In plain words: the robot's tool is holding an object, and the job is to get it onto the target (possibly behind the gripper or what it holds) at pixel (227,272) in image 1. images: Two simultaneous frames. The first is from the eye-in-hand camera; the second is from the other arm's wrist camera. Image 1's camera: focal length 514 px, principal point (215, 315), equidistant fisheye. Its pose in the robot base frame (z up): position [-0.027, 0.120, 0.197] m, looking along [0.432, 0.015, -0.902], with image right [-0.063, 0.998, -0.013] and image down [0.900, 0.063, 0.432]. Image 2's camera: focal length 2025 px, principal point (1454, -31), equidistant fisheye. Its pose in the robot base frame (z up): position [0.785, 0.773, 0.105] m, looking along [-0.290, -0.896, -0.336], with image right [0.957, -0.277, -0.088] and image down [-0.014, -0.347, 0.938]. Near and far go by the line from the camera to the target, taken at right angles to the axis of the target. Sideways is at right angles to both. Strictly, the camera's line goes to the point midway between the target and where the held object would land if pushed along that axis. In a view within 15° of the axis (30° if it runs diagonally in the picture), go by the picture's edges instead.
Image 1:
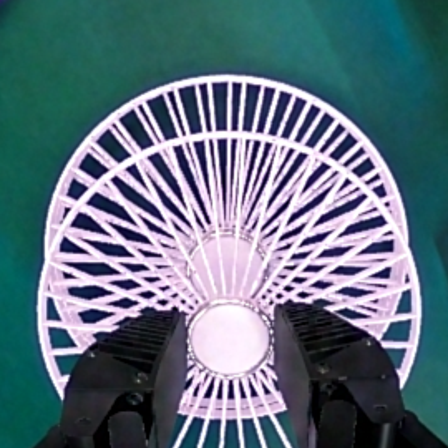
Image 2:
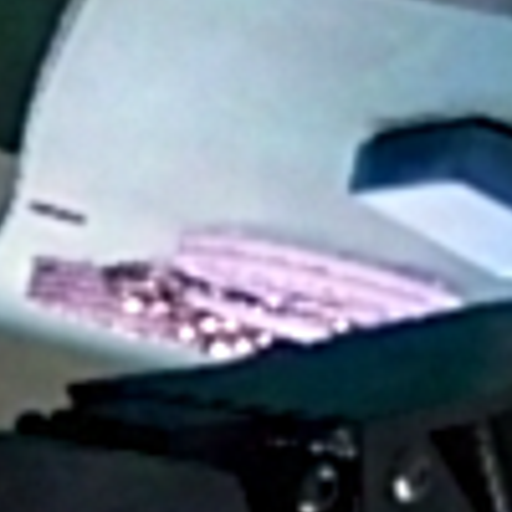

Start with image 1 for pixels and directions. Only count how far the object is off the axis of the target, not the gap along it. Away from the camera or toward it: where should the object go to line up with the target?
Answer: Toward it

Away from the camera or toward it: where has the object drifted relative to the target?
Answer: Away from it

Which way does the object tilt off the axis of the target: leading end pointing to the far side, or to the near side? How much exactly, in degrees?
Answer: 5° to the far side

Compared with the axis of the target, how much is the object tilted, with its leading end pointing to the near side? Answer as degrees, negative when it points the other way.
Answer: -5

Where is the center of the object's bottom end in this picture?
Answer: (229, 327)

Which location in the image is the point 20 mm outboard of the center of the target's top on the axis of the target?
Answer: (227, 293)

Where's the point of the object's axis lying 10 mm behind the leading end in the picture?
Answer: (229, 338)

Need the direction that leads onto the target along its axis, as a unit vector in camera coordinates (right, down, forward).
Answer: [0.01, -0.43, 0.90]

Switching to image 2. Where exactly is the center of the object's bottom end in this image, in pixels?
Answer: (332, 325)

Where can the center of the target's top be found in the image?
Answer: (313, 306)

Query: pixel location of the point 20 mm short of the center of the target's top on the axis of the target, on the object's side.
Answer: (305, 348)

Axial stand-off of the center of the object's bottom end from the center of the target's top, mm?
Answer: 7.9 mm

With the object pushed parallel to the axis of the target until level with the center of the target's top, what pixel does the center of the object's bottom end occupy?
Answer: (335, 309)

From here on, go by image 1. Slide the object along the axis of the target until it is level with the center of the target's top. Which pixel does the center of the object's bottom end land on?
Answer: (229, 318)

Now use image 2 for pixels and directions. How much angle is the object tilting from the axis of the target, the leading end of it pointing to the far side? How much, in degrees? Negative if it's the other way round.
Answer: -4

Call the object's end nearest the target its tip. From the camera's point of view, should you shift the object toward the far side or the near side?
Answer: The far side

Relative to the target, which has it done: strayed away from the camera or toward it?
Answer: toward

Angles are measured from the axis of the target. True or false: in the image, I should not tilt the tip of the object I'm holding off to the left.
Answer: False
